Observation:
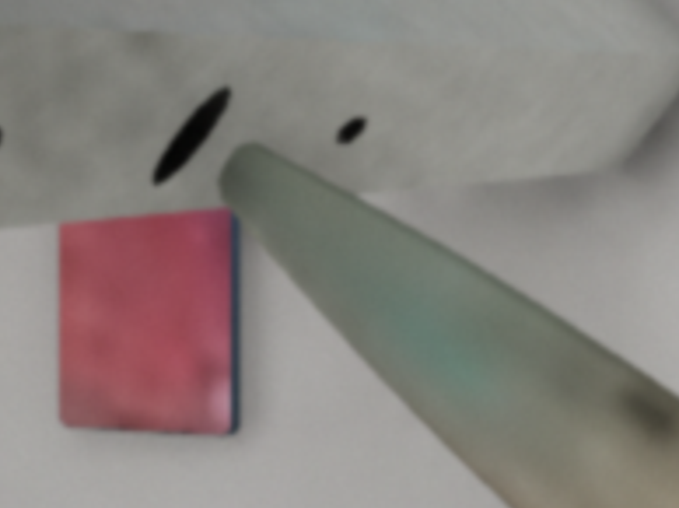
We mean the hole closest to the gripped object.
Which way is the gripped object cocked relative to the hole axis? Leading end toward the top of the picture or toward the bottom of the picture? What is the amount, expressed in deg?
6.1 degrees down
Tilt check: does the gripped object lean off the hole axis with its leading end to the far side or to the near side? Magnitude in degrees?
0.8 degrees to the far side
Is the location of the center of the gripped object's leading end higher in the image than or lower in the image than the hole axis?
higher
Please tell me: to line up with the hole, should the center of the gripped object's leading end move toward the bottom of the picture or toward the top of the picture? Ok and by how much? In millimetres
1 mm down
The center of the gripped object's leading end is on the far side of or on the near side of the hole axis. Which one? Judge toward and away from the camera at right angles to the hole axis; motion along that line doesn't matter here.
near side
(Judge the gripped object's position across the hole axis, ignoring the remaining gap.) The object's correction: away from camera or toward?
Away from the camera.
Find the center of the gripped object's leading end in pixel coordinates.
(229, 164)
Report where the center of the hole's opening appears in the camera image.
(191, 136)
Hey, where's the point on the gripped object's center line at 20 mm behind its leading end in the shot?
(397, 299)
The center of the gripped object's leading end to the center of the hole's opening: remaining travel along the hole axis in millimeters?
5 mm
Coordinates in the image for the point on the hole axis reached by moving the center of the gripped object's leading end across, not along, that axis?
(232, 176)
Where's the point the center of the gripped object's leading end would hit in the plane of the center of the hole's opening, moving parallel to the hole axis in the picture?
(187, 122)
